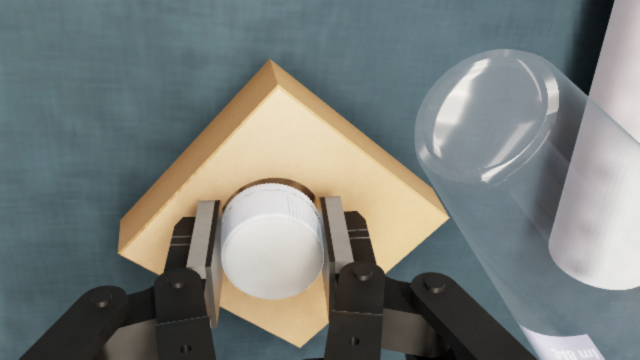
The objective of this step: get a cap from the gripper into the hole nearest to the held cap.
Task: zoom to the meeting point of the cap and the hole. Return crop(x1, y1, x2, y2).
crop(210, 120, 380, 290)
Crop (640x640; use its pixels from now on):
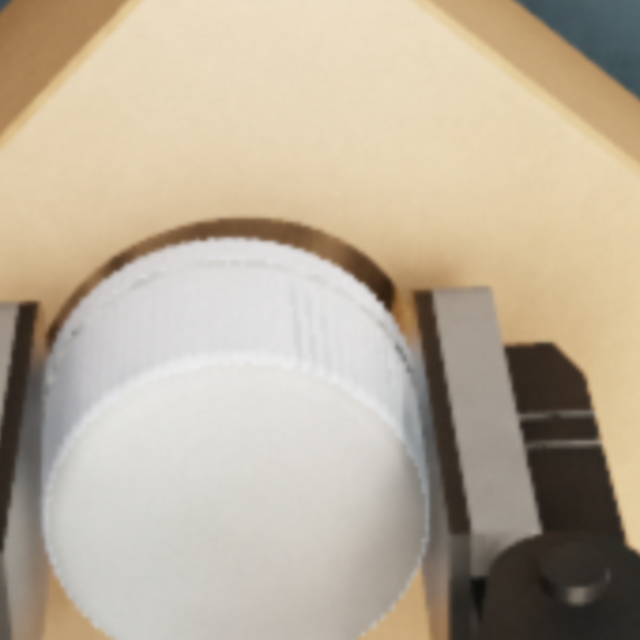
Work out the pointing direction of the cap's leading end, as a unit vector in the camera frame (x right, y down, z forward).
[-0.06, -0.47, 0.88]
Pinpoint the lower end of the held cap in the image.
(231, 401)
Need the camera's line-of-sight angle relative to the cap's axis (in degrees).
32
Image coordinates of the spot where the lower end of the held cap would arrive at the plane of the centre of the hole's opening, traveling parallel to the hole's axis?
(221, 357)
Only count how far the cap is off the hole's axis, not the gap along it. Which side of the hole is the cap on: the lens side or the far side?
the lens side
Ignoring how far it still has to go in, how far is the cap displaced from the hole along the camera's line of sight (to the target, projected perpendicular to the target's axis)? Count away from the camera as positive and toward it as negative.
-2 mm
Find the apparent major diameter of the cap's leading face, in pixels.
377
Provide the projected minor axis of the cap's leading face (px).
318
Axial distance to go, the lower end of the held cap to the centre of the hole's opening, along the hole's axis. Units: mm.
6 mm
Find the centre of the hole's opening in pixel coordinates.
(229, 376)
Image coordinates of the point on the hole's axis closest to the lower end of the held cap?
(238, 421)
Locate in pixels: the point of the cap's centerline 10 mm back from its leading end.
(231, 465)
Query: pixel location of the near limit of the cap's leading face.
(198, 238)
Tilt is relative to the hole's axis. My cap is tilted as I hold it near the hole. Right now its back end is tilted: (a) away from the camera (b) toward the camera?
b
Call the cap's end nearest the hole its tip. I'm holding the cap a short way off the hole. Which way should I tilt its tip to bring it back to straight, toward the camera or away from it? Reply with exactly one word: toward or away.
toward
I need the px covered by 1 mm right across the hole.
11.4
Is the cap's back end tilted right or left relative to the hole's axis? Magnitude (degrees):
6° left
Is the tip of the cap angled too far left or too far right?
Too far right
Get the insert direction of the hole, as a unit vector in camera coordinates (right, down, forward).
[-0.19, -0.56, 0.81]
